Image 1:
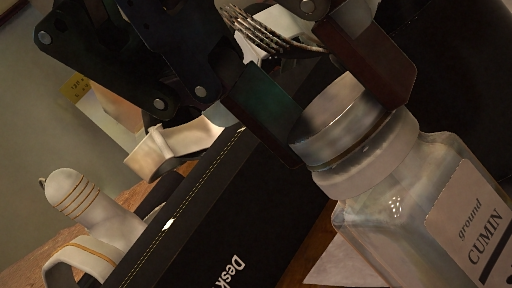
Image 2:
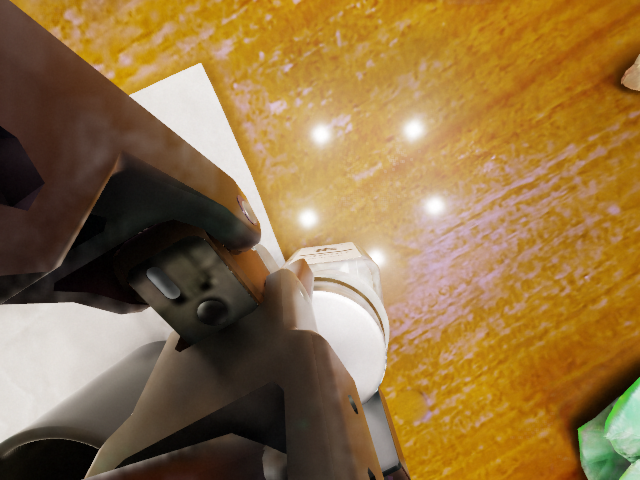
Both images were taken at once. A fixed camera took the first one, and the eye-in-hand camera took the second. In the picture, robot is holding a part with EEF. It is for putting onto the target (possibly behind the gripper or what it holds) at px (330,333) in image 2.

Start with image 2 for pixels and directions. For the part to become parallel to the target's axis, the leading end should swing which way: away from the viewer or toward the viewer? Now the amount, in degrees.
4.1° away
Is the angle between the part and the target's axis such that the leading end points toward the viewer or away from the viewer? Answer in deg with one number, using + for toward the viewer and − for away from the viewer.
4.1
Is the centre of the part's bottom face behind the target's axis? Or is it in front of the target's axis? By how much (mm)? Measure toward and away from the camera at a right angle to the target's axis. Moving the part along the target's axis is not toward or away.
2 mm behind
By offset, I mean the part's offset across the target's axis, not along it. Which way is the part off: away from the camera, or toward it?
away
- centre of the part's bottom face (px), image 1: (354, 126)
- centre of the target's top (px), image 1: (355, 139)
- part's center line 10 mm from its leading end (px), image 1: (335, 106)
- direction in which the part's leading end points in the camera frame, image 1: [0.69, 0.70, 0.21]
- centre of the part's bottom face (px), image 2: (318, 340)
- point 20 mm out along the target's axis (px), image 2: (330, 357)
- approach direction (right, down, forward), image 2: [0.03, -0.08, 1.00]
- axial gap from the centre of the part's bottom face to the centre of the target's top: 2 mm
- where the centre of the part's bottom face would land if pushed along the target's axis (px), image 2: (318, 337)
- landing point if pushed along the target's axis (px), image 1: (359, 131)
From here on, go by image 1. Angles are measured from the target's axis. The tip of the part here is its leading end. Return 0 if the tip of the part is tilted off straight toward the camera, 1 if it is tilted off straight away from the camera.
0
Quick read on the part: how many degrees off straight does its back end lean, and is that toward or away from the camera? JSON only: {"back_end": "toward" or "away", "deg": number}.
{"back_end": "away", "deg": 3.8}
